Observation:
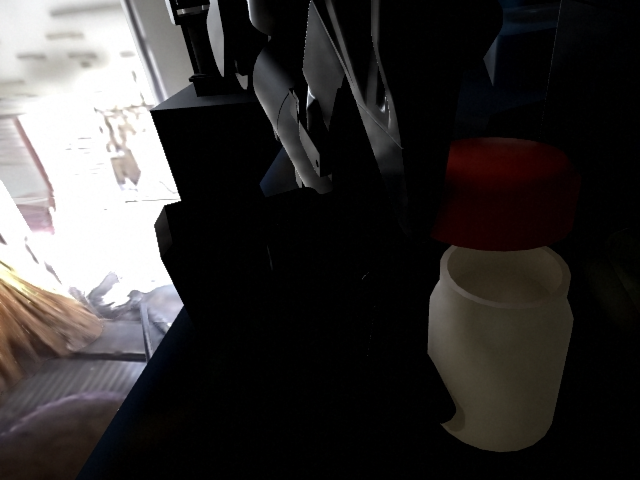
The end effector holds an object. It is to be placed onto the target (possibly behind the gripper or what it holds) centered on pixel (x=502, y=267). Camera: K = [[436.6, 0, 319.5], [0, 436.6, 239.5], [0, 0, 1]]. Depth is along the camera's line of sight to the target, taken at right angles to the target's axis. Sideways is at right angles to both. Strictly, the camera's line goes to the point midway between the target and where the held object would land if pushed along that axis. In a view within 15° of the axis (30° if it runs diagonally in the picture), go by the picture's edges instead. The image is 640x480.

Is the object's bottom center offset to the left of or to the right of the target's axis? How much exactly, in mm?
left, 5.4 mm
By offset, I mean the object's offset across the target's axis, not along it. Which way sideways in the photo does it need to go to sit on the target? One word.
right
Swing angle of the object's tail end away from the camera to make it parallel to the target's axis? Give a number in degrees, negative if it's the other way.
-7
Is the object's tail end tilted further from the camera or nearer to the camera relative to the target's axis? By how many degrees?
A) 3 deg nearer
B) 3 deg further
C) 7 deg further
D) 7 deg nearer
C
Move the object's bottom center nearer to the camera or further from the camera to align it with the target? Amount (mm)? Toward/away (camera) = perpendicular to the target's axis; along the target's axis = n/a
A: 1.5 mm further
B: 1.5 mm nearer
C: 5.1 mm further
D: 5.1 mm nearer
D
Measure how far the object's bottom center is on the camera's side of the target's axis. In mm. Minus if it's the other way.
-5.1
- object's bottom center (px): [486, 214]
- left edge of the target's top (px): [439, 260]
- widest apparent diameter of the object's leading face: 164 px
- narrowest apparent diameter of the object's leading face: 64 px
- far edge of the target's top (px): [504, 233]
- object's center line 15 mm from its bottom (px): [492, 162]
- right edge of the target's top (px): [571, 274]
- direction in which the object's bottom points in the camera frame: [0.09, 0.88, 0.46]
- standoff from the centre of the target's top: 13.8 mm
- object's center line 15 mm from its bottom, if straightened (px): [491, 164]
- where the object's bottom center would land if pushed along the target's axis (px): [483, 254]
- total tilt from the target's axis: 7 deg
